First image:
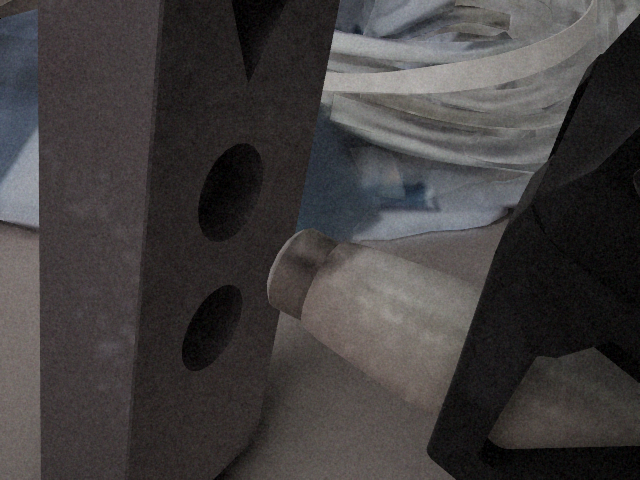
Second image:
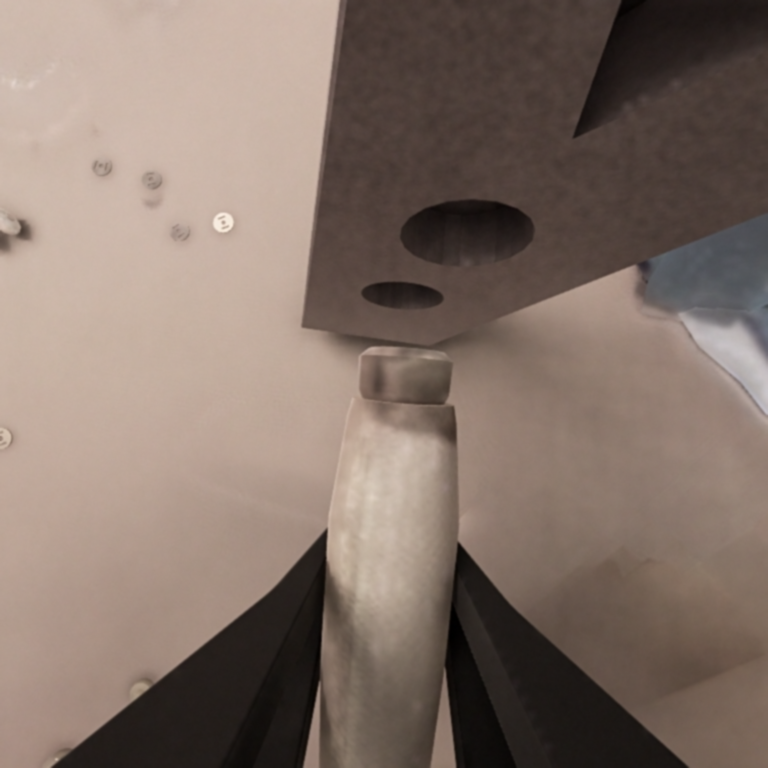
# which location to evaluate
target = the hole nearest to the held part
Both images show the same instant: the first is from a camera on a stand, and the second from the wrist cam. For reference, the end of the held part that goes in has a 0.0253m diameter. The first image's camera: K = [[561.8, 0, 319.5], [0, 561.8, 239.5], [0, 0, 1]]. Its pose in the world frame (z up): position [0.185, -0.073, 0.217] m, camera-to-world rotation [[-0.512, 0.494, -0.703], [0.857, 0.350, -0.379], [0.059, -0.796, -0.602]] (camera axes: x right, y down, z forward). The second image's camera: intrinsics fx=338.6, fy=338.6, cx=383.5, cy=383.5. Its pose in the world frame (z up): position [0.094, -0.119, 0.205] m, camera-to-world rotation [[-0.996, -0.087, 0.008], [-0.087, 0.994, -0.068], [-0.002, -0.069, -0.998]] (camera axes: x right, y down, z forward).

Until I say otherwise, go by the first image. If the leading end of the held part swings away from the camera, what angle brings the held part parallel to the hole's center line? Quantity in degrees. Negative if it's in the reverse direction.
4

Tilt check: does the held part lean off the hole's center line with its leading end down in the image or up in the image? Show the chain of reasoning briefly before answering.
Leading end at [287, 264]
50 mm back along its center line: [468, 357]
If it were straight, that would be at [472, 346]
The difference has a component of 12.7 px down in the image
At about 4.41 px/mm, that's 12.7 / 4.41 = 2.9 mm
Its tail end leans asin(2.9 / 50) = 3° that way, so its leading end points up in the image
Final answer: Up

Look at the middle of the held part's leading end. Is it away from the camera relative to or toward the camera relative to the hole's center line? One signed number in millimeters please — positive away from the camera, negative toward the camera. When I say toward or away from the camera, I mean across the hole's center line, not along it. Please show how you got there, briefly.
The first image: leading end at [287, 264], hole at [232, 193]
The second image: leading end at [406, 351], hole at [464, 239]
Let g be the gap along the axis, d the offset away from the first image's camera, and s the offset downward in the first image
s ≈ 12.0 mm
In the first image it looks 19.5 mm out along the axis: 0.85 g + 0.53 d - 0.02 s = 19.5
In the second image it looks -11.6 mm across the axis (right is positive): 0.6 d - 0.8 s = -11.6
Solving: g = 25.3 mm, d = -3.3 mm
Final answer: -3.3

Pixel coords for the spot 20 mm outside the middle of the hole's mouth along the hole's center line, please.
[292, 217]

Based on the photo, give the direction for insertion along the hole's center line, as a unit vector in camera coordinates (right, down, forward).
[-0.86, -0.35, 0.38]

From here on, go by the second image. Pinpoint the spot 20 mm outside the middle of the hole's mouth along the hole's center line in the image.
[458, 326]

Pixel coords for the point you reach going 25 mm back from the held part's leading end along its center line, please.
[398, 454]

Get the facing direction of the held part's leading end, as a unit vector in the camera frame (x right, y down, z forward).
[0.08, -1.00, -0.02]

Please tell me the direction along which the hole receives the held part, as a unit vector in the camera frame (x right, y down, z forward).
[0.09, -0.99, 0.07]

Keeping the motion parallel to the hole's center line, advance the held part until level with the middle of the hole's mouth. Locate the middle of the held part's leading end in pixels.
[415, 249]

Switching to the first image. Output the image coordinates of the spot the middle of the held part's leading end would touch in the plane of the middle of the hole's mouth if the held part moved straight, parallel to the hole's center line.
[209, 230]

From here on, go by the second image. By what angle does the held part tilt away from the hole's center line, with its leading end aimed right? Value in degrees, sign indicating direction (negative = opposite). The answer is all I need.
0
